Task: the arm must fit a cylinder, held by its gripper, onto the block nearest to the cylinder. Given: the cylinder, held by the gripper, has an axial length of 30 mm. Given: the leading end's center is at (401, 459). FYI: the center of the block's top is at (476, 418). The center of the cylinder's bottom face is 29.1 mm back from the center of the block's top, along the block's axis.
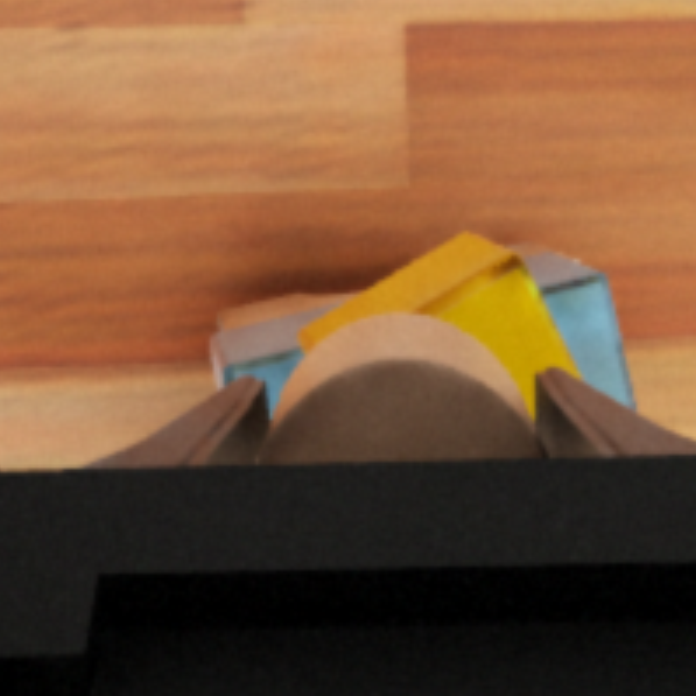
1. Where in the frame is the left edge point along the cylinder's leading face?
(267, 458)
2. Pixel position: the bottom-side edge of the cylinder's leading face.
(403, 616)
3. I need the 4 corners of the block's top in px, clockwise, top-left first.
(321, 370), (520, 249), (629, 466), (429, 600)
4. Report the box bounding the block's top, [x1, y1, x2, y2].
[321, 249, 629, 600]
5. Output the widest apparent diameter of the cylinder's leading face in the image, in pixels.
305
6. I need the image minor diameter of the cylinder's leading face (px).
269
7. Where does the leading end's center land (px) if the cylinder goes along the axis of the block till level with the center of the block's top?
(356, 401)
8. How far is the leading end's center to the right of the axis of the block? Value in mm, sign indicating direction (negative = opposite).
-15
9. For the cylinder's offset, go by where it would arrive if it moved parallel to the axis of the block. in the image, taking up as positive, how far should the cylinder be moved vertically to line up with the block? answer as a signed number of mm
-2 mm
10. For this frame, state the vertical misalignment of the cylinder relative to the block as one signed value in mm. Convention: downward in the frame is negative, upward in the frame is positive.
+2 mm
